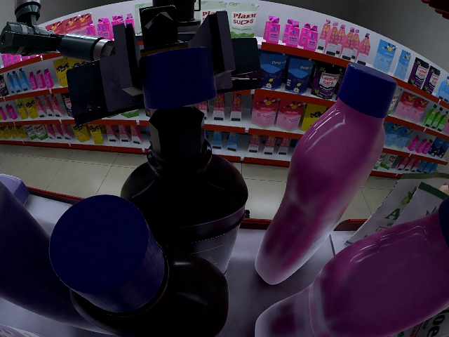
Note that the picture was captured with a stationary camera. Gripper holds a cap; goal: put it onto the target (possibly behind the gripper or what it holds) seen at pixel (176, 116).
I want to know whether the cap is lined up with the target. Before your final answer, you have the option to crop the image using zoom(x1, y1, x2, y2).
zoom(100, 30, 230, 160)
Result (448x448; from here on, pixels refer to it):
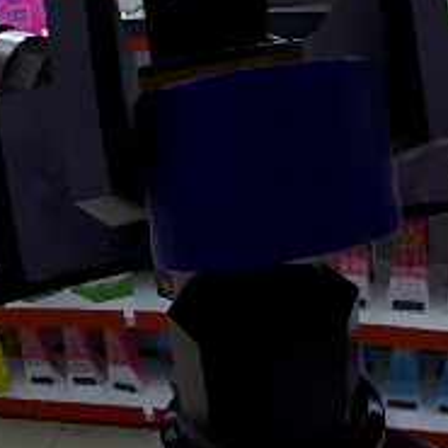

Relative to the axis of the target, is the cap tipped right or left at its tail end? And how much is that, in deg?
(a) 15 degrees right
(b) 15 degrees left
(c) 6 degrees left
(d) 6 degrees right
c

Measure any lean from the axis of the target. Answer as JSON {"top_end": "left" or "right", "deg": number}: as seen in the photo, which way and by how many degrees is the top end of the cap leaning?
{"top_end": "left", "deg": 6}

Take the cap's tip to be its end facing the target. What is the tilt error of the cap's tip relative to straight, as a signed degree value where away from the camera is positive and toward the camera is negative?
-16°
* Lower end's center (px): (278, 239)
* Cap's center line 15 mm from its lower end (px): (259, 109)
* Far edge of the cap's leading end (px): (279, 221)
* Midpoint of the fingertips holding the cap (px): (256, 51)
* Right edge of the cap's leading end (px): (401, 220)
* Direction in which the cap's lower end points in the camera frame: [0.09, 0.87, 0.49]
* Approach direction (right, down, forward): [-0.07, 0.72, 0.69]
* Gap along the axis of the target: 7.4 mm
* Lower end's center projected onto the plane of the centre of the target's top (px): (280, 295)
